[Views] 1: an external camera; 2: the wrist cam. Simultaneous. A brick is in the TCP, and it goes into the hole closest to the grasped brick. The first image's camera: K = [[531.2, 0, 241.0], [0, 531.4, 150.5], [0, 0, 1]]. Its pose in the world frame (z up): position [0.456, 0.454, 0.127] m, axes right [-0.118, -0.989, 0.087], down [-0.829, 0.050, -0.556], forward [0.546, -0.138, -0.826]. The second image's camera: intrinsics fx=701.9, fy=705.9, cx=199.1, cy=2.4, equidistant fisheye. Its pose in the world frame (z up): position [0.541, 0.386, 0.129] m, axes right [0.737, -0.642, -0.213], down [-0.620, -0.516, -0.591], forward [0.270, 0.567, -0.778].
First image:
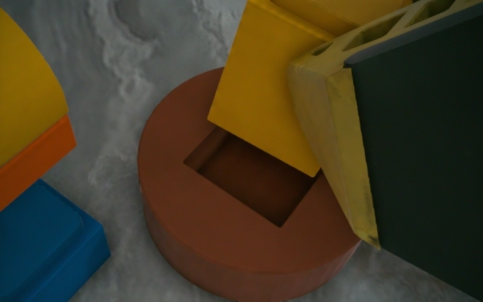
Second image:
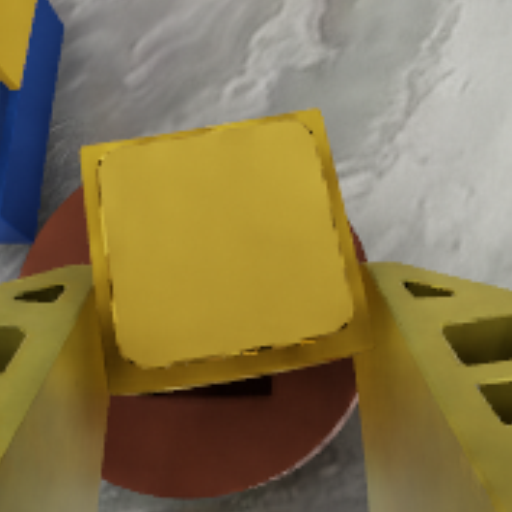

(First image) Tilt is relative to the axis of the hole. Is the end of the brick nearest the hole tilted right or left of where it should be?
left
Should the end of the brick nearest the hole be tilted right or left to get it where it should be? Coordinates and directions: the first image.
right
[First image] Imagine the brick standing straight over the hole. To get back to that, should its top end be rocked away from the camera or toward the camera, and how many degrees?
Toward the camera, 7 degrees.
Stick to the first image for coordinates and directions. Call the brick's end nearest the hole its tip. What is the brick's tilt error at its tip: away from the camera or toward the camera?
The tip is off by 7° toward the camera.
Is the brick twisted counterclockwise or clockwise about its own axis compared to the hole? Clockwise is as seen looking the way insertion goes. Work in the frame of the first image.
Counterclockwise
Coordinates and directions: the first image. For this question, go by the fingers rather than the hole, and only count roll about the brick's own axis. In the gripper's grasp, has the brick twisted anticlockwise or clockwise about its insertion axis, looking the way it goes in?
Anticlockwise
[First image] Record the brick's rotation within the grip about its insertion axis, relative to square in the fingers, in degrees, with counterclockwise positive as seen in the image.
+10°
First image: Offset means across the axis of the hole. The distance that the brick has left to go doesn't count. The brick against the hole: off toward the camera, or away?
away
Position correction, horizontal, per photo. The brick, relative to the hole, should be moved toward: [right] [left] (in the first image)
Left
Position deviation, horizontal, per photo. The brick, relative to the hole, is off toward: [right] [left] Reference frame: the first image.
Right
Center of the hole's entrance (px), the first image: [263, 154]
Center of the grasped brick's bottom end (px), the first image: [281, 112]
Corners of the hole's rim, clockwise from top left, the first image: [249, 92], [341, 147], [280, 228], [181, 162]
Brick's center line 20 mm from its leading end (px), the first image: [307, 60]
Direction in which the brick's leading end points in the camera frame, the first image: [-0.27, 0.61, 0.75]
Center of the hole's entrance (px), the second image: [182, 311]
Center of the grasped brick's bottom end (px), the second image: [223, 290]
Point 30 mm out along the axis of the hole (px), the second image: [134, 268]
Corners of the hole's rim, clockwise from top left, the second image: [105, 231], [269, 224], [271, 396], [93, 394]
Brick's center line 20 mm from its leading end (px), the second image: [222, 272]
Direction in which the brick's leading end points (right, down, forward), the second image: [0.04, 0.52, 0.85]
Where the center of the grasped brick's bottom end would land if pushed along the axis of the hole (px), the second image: [232, 301]
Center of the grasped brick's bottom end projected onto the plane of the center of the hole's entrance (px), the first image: [276, 131]
